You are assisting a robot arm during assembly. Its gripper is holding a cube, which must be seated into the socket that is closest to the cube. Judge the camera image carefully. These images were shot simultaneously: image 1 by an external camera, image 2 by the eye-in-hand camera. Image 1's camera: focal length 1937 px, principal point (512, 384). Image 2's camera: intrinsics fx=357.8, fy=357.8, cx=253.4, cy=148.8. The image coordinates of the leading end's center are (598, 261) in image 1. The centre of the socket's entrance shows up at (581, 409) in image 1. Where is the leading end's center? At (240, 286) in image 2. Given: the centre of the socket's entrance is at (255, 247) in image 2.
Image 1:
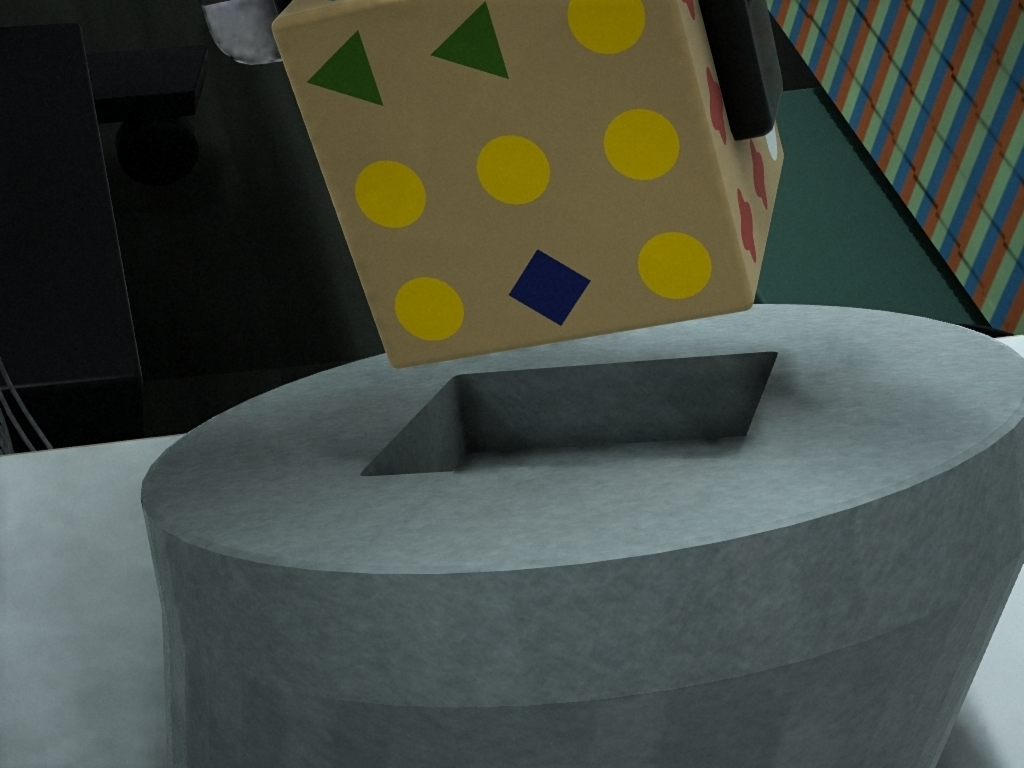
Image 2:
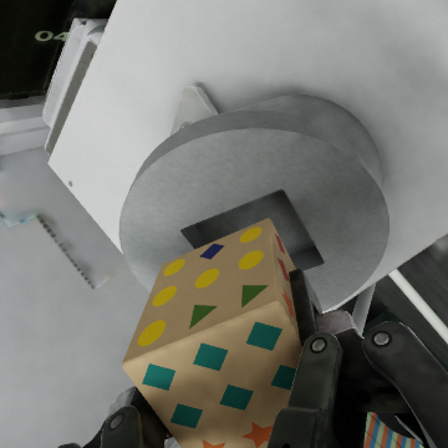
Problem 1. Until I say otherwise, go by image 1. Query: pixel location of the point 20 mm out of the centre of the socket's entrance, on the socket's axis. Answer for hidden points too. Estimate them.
(566, 294)
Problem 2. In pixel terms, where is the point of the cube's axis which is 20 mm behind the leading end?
(565, 149)
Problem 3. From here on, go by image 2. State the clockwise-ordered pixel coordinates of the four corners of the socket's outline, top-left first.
(179, 230), (282, 188), (325, 263), (232, 295)
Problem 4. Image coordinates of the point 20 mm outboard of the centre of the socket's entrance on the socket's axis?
(256, 276)
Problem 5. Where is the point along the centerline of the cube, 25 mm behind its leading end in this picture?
(239, 324)
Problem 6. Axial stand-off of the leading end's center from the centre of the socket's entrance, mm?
26 mm
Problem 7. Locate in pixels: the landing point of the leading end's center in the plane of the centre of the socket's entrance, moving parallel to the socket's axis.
(241, 247)
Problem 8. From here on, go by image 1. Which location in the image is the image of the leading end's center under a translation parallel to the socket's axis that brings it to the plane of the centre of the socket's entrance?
(617, 413)
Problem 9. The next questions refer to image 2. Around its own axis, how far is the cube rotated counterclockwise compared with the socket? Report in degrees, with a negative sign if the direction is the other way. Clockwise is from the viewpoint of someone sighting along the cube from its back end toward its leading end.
-1
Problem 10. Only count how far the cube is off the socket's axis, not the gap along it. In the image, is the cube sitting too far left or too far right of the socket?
Left
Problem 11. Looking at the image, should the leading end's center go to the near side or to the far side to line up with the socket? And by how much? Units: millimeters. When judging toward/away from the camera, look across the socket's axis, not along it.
0 mm
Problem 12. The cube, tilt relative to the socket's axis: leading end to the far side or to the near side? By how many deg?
Far side, 15°
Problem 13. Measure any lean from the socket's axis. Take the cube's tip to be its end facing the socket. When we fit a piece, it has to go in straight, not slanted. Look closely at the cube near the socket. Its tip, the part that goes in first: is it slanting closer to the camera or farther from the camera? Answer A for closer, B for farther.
B
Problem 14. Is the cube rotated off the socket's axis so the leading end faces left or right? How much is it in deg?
Right, 1°
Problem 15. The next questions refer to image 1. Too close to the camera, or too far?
Too close.
